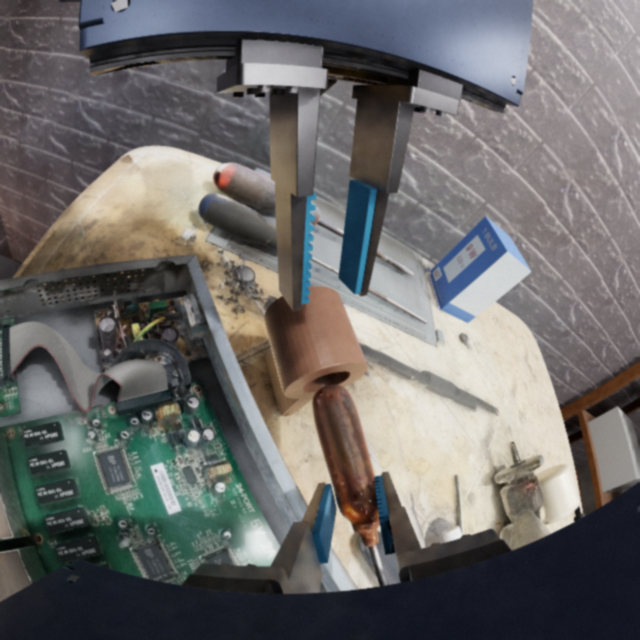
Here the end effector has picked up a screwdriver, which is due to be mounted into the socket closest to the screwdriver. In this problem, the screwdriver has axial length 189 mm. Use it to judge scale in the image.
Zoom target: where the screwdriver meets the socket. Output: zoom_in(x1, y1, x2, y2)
zoom_in(200, 320, 440, 560)
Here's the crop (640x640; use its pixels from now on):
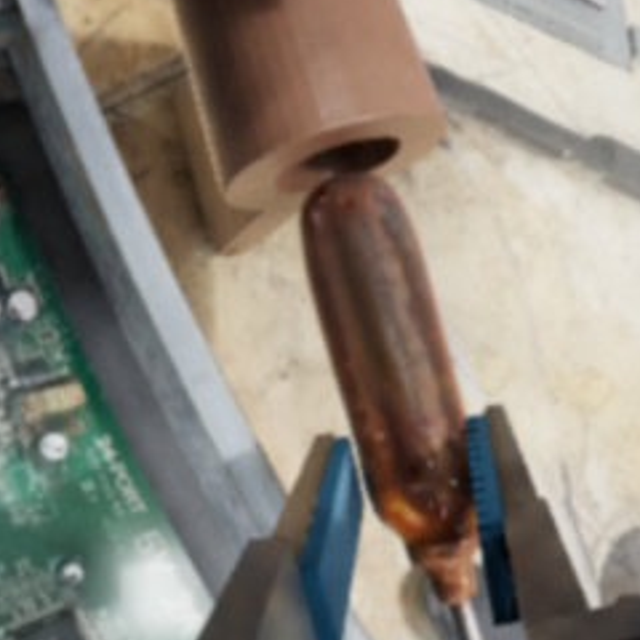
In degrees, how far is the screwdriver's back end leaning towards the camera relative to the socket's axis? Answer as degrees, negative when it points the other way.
12
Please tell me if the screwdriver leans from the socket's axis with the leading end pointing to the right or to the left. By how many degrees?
right, 3°
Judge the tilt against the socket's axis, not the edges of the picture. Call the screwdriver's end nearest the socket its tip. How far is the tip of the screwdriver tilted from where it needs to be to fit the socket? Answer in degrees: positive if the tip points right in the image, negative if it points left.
+3°
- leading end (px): (340, 183)
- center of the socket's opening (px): (337, 166)
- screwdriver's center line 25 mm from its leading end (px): (369, 286)
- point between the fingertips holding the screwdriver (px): (416, 460)
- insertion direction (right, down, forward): [-0.29, -0.84, 0.46]
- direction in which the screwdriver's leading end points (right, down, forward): [-0.22, -0.74, 0.64]
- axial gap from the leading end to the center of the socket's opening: 2.4 mm
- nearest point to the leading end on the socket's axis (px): (340, 176)
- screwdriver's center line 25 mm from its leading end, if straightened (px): (376, 290)
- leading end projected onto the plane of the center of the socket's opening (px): (337, 173)
